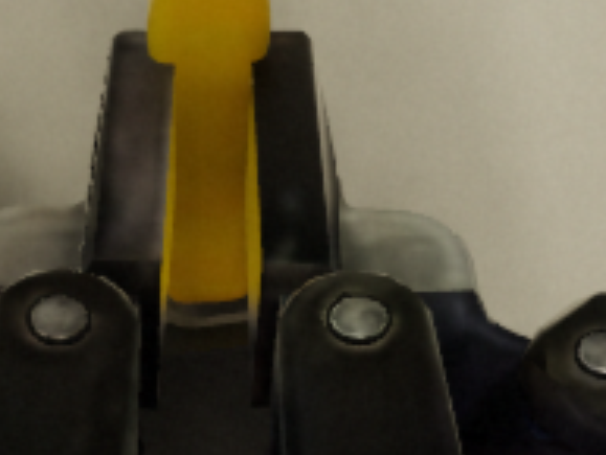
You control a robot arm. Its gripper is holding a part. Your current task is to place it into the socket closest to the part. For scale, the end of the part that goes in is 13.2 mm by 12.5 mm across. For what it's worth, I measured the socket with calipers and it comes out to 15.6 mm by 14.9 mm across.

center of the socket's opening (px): (227, 274)
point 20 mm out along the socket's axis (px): (188, 166)
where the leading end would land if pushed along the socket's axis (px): (208, 287)

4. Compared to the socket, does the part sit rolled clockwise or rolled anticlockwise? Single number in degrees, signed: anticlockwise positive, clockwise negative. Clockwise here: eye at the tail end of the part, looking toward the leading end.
4

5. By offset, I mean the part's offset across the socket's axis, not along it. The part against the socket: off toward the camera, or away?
toward the camera

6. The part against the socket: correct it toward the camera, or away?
away

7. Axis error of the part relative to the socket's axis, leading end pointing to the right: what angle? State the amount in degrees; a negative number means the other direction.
-13

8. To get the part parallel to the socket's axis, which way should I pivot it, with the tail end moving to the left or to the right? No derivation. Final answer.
left

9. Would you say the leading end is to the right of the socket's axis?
no

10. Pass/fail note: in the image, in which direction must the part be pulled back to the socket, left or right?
Right

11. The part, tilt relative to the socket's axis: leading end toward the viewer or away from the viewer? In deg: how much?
7 degrees away

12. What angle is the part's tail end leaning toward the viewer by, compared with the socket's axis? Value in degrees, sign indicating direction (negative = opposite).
7
